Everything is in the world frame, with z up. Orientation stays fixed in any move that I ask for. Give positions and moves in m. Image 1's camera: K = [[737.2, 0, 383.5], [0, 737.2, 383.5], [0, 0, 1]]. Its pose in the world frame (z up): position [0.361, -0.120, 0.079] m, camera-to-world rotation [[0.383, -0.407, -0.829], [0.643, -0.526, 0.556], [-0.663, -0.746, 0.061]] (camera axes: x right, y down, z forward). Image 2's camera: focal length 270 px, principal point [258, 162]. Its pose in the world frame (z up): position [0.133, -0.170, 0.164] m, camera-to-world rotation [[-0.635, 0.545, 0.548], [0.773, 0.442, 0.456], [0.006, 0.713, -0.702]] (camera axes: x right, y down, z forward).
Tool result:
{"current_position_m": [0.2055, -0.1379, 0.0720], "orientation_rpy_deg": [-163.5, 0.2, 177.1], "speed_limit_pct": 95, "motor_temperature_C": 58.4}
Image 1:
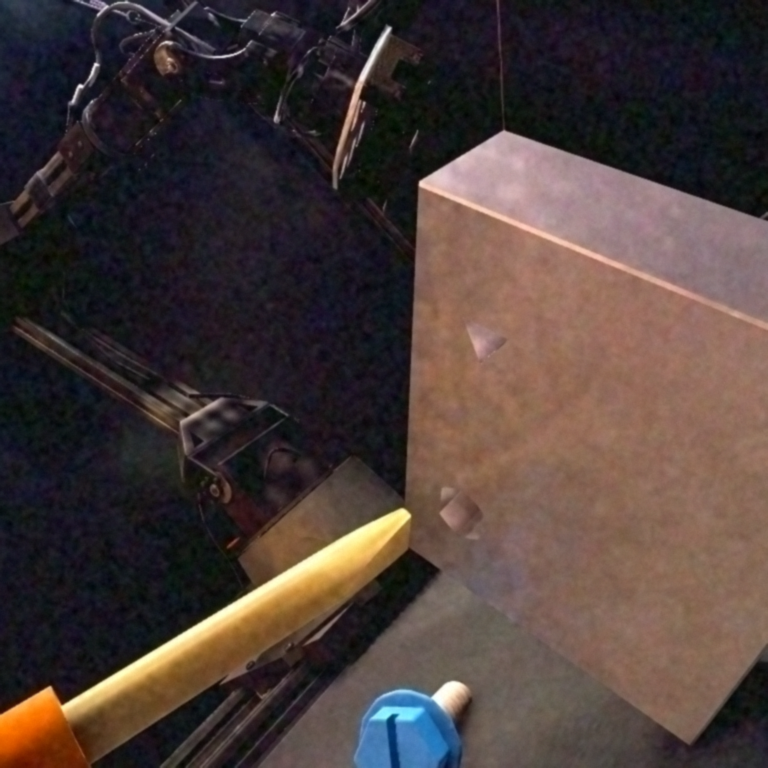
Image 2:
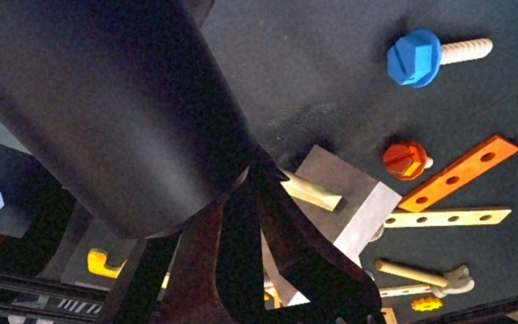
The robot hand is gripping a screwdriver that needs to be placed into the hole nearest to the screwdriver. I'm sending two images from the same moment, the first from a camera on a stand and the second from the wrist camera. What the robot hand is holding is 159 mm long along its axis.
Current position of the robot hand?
[0.2055, -0.1379, 0.0720]
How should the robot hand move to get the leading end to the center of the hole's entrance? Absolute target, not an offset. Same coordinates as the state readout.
[0.2102, -0.1274, 0.0660]
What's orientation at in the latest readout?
[-163.5, 0.2, 177.1]
